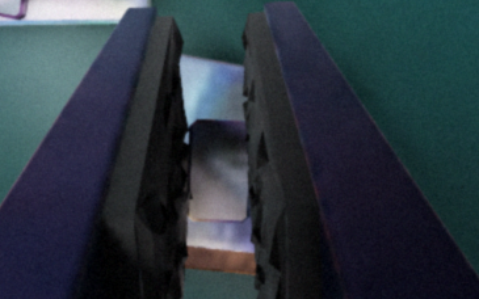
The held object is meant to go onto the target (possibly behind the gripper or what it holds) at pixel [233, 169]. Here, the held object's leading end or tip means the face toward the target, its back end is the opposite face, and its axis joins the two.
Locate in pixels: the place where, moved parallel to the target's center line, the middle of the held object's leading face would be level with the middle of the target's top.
[221, 153]

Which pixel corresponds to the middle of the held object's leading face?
[219, 170]

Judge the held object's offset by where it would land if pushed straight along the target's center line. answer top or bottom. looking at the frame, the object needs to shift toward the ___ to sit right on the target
bottom

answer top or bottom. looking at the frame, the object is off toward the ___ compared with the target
top

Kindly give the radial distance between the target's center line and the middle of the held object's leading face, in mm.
3.7 mm

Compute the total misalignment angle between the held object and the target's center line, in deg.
1°
